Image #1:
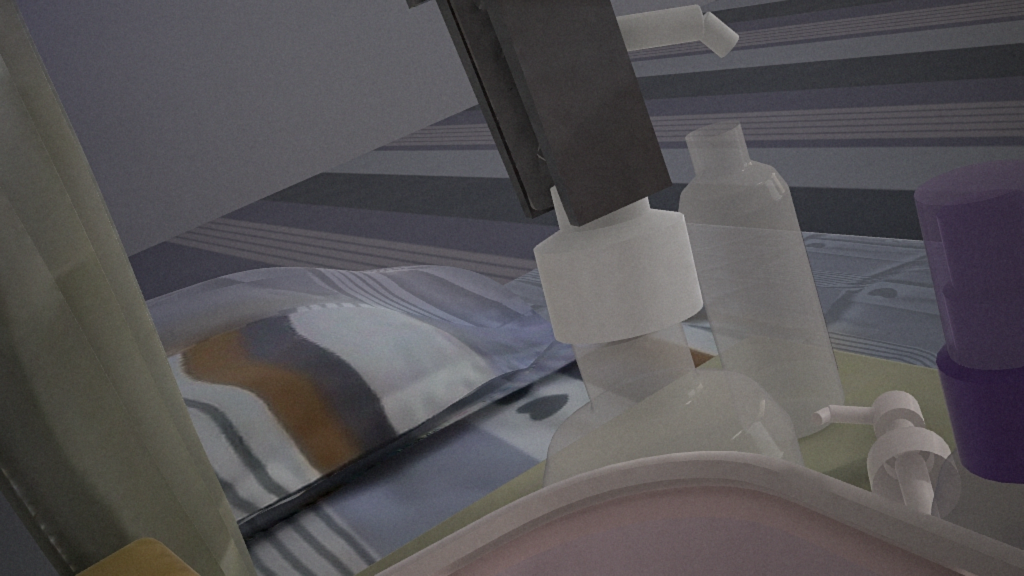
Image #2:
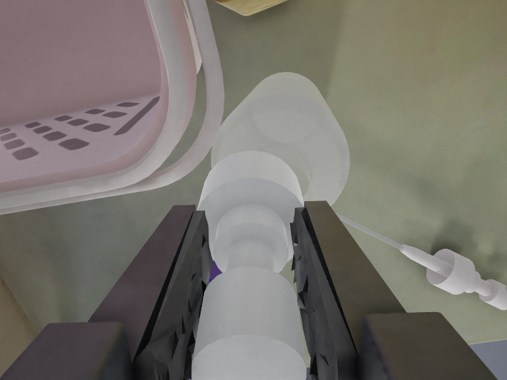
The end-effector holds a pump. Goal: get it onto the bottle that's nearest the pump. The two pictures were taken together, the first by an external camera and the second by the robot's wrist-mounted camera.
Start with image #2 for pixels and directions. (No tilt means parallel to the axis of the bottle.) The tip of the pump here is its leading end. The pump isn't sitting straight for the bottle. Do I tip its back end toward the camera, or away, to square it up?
Toward
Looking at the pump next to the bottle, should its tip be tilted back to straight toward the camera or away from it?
Its tip should be tilted back away from the camera.
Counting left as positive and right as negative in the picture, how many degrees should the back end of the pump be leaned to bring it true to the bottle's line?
6°
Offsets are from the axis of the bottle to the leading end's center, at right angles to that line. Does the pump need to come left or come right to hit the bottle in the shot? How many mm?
Right, 6 mm
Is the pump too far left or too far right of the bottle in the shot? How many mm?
Left, 6 mm
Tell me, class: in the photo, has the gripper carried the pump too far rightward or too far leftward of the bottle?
It has carried it too far leftward.
